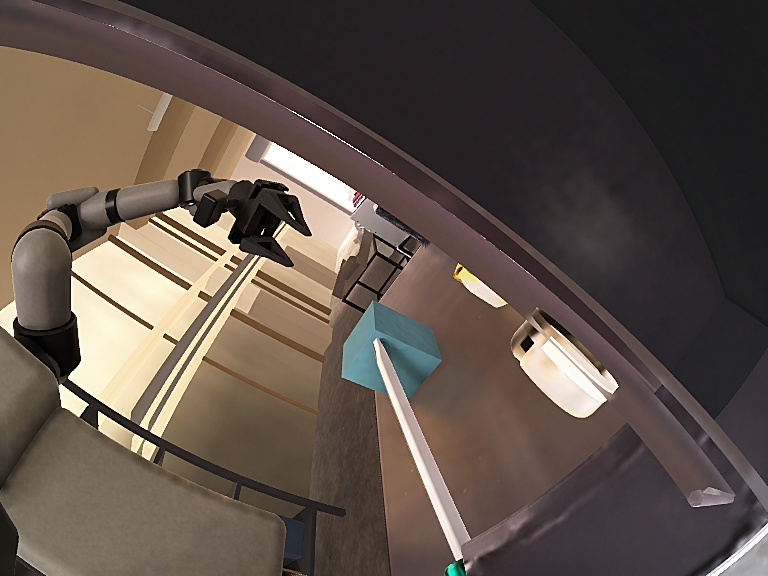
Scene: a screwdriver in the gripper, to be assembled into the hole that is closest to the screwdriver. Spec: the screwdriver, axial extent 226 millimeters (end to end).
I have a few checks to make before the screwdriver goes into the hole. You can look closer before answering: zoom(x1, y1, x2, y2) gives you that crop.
zoom(310, 270, 410, 370)
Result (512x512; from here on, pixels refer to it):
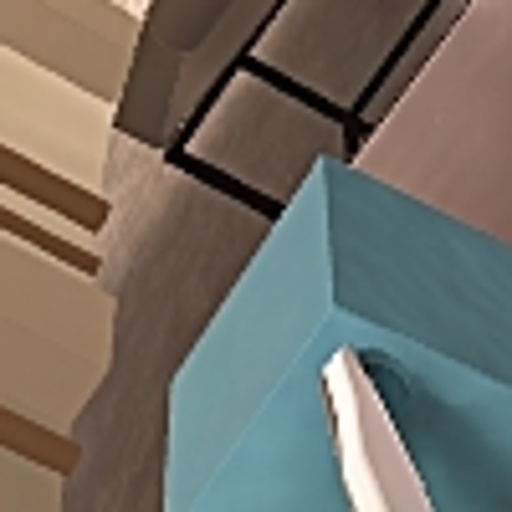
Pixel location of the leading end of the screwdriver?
(333, 362)
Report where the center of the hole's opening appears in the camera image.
(365, 396)
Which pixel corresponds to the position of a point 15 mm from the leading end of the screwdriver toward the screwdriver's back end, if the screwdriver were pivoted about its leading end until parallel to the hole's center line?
(338, 442)
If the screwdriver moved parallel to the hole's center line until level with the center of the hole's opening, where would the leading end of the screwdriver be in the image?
(331, 339)
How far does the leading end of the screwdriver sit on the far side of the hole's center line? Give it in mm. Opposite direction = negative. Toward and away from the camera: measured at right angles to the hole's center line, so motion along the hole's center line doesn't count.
-8.9
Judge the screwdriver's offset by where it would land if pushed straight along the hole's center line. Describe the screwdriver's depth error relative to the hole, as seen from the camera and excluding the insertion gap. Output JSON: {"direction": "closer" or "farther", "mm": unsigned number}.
{"direction": "closer", "mm": 8.9}
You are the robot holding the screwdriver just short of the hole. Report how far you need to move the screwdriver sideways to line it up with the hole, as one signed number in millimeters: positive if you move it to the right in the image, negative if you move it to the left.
+3.5 mm
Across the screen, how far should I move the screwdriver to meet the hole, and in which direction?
3.5 mm to the right
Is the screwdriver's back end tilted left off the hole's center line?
no
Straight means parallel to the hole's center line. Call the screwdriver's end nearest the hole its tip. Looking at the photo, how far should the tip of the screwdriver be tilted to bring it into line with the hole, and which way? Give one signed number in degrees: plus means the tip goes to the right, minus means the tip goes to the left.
9°
